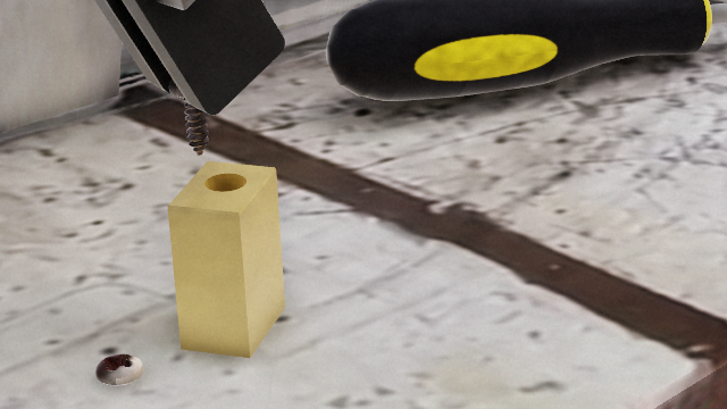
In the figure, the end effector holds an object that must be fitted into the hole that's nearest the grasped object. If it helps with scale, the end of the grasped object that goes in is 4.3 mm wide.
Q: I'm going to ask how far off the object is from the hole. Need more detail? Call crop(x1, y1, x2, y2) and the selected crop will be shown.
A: crop(120, 50, 290, 220)
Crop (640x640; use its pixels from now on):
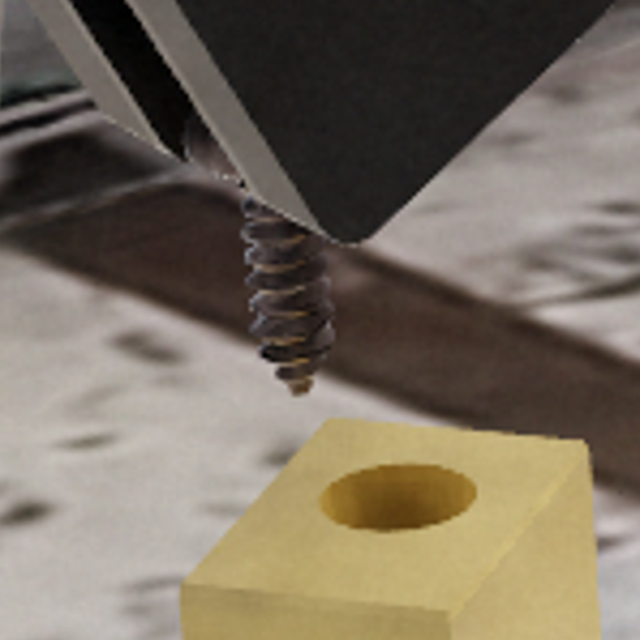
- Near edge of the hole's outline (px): [401, 531]
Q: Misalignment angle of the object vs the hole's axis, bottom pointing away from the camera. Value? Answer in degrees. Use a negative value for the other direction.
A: 1
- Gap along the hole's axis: 5 mm
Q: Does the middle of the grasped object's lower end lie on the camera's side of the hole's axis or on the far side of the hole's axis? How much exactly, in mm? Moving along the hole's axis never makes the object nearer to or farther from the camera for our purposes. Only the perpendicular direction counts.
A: Far side, 4 mm
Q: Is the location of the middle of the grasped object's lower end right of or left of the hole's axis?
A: Left
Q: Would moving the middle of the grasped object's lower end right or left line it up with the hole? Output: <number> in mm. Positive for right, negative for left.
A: 5
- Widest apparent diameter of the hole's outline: 158 px
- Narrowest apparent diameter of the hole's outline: 67 px
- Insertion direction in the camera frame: [0.04, 0.90, 0.44]
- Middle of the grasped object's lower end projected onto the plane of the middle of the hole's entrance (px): [308, 470]
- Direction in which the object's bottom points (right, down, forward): [0.04, 0.89, 0.45]
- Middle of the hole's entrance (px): [398, 497]
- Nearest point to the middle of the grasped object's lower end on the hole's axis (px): [391, 417]
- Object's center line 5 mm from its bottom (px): [293, 304]
